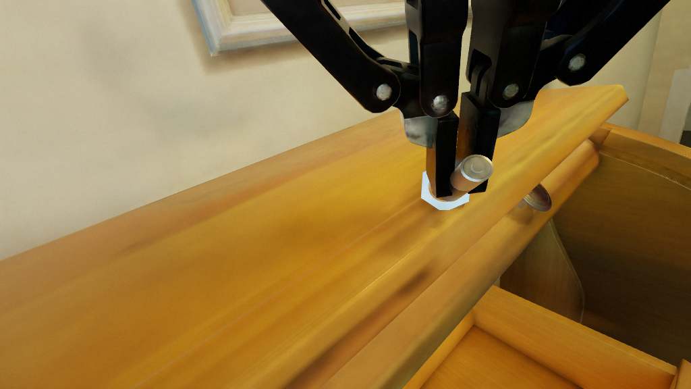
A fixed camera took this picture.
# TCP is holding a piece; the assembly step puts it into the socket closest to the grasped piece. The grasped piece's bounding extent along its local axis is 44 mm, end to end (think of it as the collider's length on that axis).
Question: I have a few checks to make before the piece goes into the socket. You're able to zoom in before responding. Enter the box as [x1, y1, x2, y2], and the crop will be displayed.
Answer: [410, 140, 510, 240]
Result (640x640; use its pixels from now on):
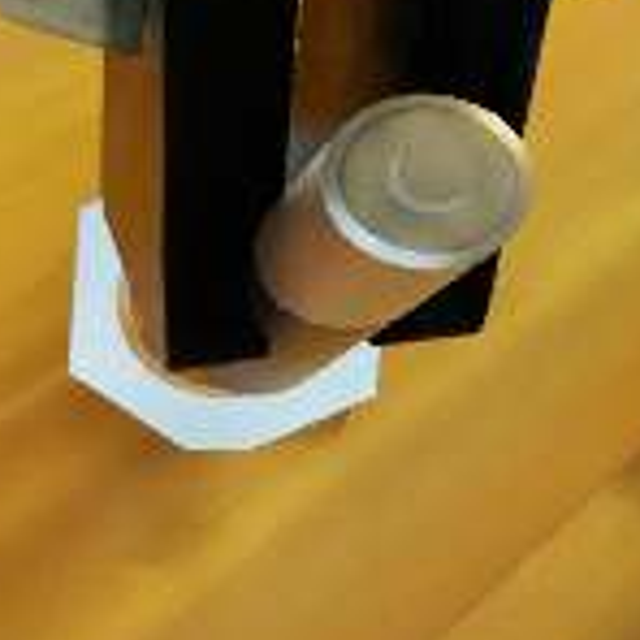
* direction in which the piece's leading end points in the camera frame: [0.15, 0.19, 0.97]
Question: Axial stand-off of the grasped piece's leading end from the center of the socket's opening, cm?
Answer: Hard to tell when looking along the axis: about 0 to 1 cm. A side view would help.
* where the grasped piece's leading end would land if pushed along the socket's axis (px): (252, 331)
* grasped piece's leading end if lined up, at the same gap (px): (225, 302)
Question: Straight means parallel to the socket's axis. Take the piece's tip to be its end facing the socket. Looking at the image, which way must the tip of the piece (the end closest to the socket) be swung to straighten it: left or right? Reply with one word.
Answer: right
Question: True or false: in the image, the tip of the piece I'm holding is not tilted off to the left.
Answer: False
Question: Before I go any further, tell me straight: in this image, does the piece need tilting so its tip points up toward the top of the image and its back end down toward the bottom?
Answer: Yes
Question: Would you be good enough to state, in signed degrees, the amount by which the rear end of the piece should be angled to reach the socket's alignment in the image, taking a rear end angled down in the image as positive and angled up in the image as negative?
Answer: +15°
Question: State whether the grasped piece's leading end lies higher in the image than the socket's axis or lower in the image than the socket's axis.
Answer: lower
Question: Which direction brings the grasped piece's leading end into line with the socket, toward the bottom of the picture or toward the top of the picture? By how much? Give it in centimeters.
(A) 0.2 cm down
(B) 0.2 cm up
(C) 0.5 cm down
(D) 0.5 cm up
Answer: B
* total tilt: 18 deg
